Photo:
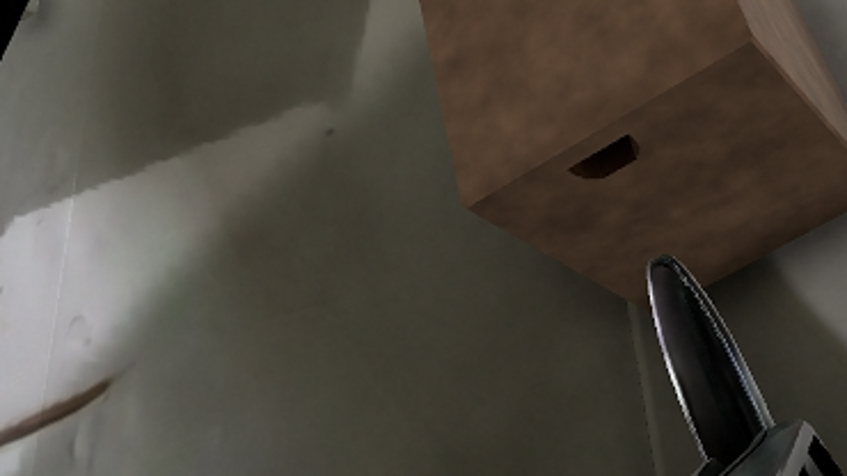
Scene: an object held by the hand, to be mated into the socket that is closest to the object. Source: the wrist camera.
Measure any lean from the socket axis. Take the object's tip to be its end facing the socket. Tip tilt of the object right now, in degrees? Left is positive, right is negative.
+5°
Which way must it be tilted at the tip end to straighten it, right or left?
right
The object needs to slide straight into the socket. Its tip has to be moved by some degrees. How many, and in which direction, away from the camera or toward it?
15 degrees, away from the camera.
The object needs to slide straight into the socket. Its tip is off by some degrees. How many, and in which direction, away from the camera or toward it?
15 degrees, toward the camera.
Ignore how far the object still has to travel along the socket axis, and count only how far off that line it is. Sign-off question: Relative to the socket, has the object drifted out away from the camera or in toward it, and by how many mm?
In toward the camera, 8.8 mm
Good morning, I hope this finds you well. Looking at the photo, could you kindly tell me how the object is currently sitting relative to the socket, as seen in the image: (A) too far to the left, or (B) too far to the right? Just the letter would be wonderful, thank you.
B
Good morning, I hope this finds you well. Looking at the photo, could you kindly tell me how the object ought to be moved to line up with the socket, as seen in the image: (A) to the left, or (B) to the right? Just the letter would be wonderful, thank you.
A
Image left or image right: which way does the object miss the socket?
Image right
